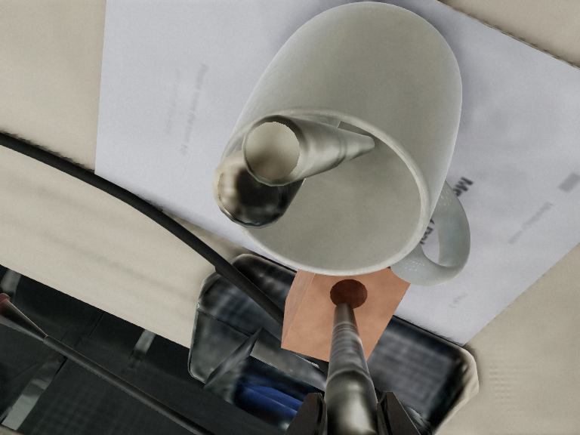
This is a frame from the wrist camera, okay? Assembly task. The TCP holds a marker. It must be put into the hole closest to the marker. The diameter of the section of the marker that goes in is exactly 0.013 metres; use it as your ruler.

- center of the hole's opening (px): (348, 294)
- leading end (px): (343, 310)
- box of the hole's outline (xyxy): [330, 279, 367, 309]
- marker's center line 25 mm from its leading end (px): (345, 331)
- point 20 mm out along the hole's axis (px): (350, 320)
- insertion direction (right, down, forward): [0.05, -0.48, 0.88]
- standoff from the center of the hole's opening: 3.9 mm
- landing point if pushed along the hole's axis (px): (343, 306)

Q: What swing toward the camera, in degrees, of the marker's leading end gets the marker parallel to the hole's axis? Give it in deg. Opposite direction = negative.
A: 17

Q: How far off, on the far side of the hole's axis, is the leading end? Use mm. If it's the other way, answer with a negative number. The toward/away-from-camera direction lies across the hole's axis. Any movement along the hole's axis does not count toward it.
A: 7.2

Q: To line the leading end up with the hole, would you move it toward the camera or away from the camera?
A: toward
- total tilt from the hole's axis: 17 degrees
